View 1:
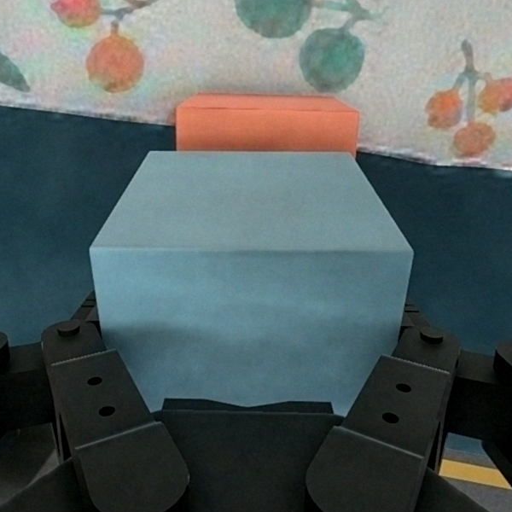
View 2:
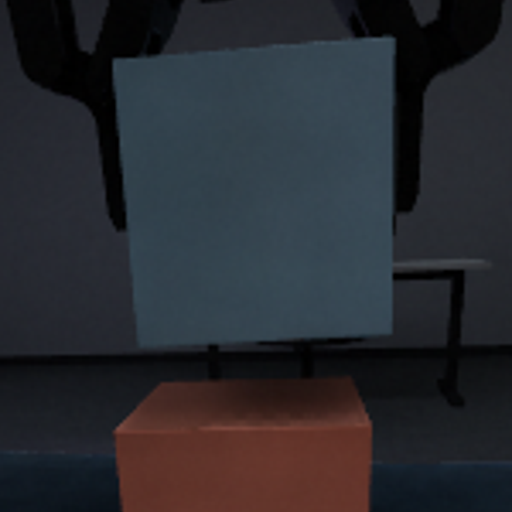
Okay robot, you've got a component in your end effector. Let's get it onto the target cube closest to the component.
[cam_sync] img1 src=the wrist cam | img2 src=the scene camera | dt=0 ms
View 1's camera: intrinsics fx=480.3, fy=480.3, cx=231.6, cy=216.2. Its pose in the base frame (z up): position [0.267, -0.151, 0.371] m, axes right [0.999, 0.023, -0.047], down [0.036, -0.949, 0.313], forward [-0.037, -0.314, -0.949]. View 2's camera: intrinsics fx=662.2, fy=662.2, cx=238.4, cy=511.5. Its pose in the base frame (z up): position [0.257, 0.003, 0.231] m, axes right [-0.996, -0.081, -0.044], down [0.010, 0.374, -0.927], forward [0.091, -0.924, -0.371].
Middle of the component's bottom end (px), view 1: (247, 240)
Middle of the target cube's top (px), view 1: (263, 197)
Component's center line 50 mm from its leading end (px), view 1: (247, 324)
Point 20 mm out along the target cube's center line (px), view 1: (264, 212)
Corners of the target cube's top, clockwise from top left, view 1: (174, 105), (362, 110), (344, 280), (176, 274)
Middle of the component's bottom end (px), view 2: (266, 341)
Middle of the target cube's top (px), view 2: (248, 399)
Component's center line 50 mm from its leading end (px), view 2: (260, 171)
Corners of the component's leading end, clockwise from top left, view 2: (137, 347), (177, 345), (362, 336), (392, 335)
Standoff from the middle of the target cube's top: 16.2 mm
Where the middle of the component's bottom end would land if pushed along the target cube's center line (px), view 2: (267, 391)
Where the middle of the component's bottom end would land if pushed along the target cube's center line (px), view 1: (248, 226)
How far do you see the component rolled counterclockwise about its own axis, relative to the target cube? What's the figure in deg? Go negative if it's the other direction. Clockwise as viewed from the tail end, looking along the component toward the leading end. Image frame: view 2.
+1
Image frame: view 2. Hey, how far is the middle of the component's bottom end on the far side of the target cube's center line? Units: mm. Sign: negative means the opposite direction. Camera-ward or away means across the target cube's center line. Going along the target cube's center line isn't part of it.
+11.9
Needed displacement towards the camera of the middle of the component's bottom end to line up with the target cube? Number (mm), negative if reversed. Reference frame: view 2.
+11.9
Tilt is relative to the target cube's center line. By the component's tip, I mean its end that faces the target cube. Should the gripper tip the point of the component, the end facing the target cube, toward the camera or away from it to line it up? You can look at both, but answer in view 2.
Away from it
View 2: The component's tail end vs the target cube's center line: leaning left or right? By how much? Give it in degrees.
0°
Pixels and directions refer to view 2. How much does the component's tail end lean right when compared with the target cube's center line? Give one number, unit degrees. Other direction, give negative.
0
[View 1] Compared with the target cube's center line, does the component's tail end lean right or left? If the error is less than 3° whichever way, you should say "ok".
ok
